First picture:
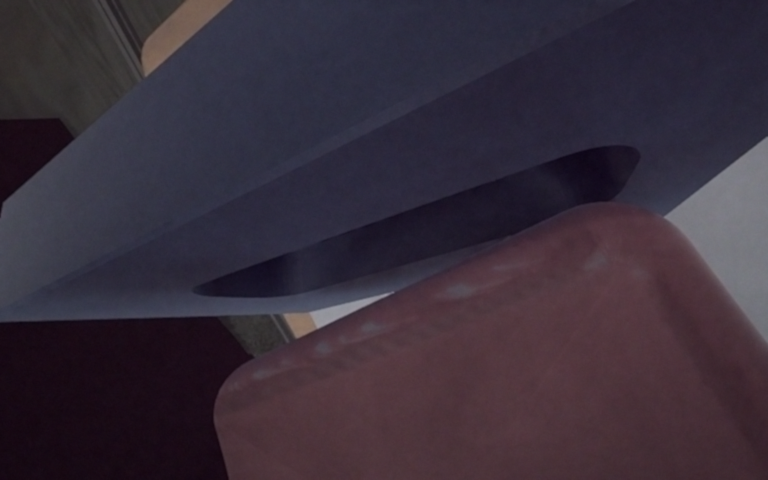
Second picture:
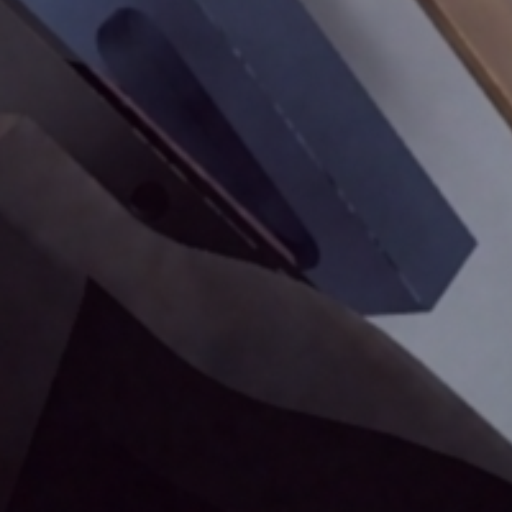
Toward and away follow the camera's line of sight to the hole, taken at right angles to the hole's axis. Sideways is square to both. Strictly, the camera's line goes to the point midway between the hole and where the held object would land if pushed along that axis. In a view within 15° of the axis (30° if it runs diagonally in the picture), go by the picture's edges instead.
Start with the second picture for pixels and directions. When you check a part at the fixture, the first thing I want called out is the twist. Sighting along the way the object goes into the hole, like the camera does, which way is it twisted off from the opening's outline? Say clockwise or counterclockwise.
counterclockwise
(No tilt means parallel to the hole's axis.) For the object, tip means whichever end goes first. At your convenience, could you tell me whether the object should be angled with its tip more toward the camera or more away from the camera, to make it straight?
Away
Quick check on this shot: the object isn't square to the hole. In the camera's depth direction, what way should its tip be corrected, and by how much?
Away from the camera, 7°
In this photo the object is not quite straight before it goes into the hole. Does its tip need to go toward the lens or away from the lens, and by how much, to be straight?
Away from the lens, 7°
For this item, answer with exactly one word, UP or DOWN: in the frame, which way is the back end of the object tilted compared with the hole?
DOWN
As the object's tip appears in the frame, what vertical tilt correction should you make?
Tip tilted down
